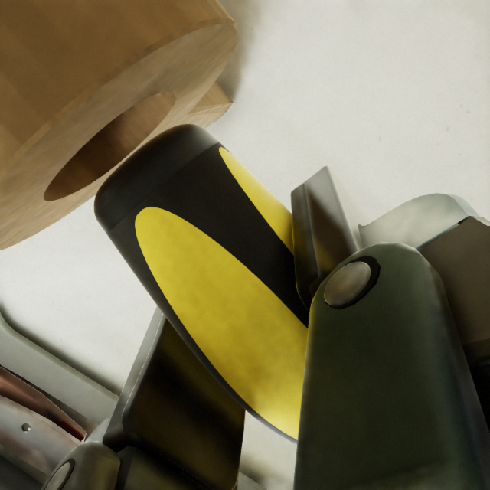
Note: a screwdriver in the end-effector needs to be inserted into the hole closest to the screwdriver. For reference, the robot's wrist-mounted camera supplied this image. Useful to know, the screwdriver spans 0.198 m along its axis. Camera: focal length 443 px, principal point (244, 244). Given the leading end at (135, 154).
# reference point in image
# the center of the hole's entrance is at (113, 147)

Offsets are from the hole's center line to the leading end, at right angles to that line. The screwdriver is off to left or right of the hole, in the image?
Right
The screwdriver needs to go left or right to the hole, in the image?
Left
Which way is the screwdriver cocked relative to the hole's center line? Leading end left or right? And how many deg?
right, 1°
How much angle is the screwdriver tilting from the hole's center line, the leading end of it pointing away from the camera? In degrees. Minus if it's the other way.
-1
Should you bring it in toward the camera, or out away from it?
Out away from it
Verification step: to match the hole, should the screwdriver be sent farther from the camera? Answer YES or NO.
YES
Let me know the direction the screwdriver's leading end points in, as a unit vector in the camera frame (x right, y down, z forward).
[-0.64, -0.76, -0.15]
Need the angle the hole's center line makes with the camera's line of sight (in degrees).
78°
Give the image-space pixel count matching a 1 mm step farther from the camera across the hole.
1.2
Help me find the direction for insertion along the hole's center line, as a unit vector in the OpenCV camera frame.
[-0.65, -0.75, -0.14]
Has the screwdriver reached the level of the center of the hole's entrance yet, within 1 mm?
no
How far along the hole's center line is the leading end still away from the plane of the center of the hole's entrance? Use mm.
4.5 mm
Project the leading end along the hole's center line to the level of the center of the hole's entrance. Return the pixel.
(117, 132)
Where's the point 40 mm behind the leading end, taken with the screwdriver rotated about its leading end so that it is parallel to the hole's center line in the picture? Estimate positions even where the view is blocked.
(288, 328)
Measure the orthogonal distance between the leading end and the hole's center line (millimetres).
7.2 mm
